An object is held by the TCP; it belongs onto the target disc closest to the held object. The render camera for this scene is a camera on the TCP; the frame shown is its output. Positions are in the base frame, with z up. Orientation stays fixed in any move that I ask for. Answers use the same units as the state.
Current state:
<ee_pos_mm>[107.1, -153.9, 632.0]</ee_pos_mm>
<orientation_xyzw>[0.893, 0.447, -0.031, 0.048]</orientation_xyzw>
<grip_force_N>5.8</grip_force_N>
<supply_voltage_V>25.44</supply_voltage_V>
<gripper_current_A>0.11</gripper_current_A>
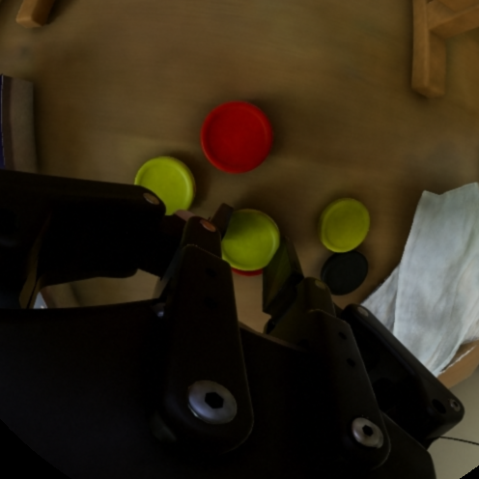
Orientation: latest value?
[0.893, 0.447, -0.031, 0.048]

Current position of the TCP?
[107.1, -153.9, 632.0]
